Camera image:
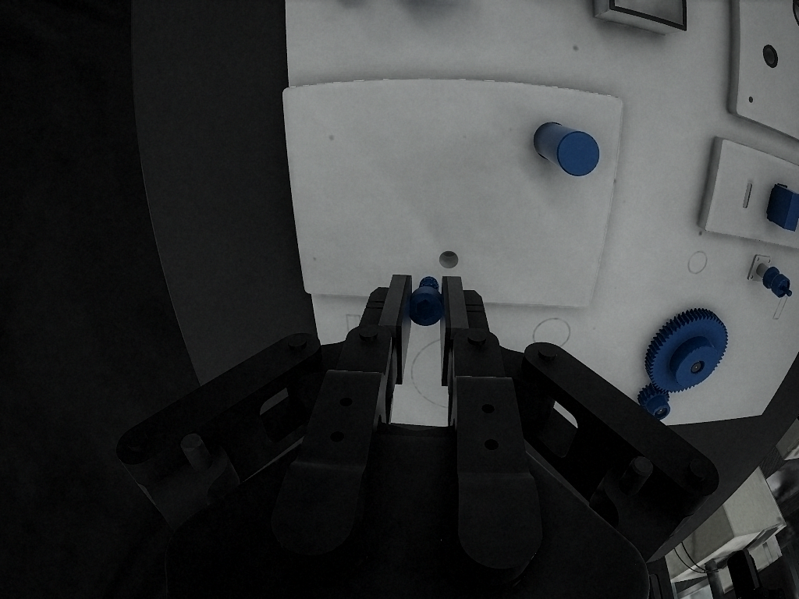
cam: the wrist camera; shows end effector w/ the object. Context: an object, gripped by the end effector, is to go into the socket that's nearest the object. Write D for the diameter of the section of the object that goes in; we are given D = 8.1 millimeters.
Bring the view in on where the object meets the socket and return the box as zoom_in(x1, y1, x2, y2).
zoom_in(380, 210, 510, 340)
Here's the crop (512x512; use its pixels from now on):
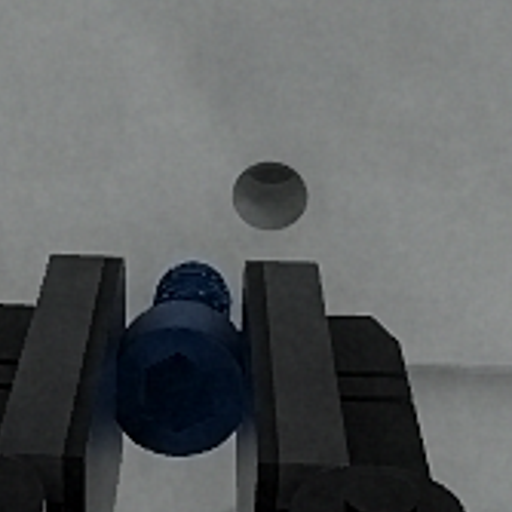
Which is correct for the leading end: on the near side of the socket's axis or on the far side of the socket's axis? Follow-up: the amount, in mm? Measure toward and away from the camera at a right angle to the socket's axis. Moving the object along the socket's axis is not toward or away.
far side, 1.6 mm
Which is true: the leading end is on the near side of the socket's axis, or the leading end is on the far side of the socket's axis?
far side
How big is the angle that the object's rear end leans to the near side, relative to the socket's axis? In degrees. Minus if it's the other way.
10.5
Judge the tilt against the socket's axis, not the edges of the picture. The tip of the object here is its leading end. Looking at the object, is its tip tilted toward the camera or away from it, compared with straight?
away
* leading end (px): (193, 298)
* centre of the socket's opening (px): (269, 197)
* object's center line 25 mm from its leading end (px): (179, 381)
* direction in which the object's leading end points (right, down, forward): [0.12, -0.34, 0.93]
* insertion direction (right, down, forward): [0.13, -0.50, 0.85]
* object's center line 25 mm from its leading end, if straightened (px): (176, 425)
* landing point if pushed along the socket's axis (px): (205, 203)
